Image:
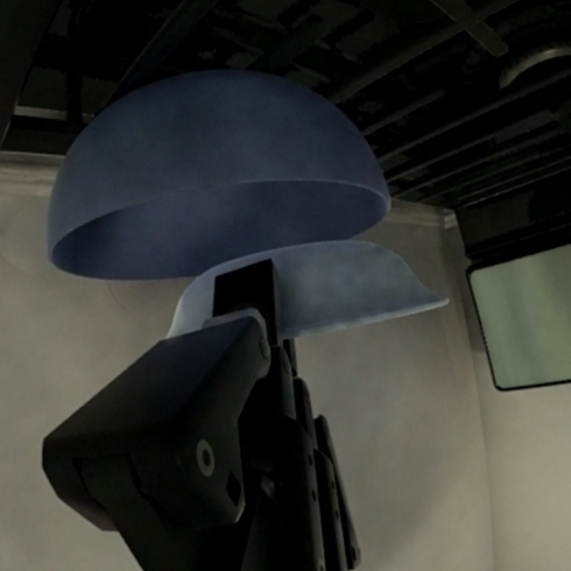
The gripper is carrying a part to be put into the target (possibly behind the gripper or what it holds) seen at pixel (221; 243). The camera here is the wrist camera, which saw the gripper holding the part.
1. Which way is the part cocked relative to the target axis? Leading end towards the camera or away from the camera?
towards
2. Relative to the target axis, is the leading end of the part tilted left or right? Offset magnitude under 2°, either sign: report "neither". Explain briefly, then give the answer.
Leading end at (287, 258)
30 mm back along its center line: (298, 321)
If it were straight, that would be at (298, 321)
The difference has a component of 0.4 px right
At about 2.17 px/mm, that's 0.4 / 2.17 = 0.2 mm
Its back end leans asin(0.2 / 30) = 0° that way
=> neither
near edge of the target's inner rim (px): (195, 189)
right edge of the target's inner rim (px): (382, 218)
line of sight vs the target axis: 77°
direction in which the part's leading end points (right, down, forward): [-0.17, -0.97, 0.15]
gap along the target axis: 14.0 mm
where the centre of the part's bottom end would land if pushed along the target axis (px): (281, 229)
